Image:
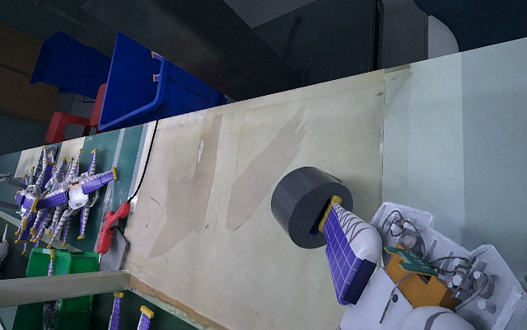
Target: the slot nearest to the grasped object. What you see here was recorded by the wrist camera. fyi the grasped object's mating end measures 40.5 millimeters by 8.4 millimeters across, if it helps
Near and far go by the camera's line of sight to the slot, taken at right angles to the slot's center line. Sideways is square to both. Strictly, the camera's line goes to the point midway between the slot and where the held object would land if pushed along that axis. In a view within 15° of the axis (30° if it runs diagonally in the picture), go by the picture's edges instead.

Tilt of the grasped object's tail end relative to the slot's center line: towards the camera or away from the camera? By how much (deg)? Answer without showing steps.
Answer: towards, 30 deg

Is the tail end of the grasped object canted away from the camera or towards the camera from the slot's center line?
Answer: towards

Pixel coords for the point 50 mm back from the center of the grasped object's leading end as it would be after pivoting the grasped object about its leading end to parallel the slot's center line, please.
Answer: [361, 241]

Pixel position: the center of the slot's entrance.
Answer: [322, 217]

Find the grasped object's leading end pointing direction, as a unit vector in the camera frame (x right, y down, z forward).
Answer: [0.07, -0.11, 0.99]

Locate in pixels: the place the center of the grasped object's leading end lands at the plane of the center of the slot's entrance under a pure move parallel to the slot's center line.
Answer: [323, 207]

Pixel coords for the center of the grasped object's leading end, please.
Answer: [328, 212]

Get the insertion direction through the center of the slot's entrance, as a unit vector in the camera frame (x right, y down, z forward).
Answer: [-0.38, -0.36, 0.85]

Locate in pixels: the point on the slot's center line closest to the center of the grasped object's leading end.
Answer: [328, 222]

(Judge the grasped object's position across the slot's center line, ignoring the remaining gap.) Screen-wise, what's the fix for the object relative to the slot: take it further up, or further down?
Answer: Take it further down on the screen.

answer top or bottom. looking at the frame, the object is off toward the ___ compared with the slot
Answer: top

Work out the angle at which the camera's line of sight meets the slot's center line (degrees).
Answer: 48 deg

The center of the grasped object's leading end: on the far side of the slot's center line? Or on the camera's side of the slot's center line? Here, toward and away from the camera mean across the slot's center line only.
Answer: camera's side

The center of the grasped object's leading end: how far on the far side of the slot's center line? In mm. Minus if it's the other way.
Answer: -9.5

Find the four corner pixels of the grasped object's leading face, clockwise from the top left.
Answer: [333, 194], [340, 197], [324, 230], [317, 227]

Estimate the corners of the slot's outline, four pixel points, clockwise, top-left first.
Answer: [328, 198], [336, 201], [317, 235], [308, 233]
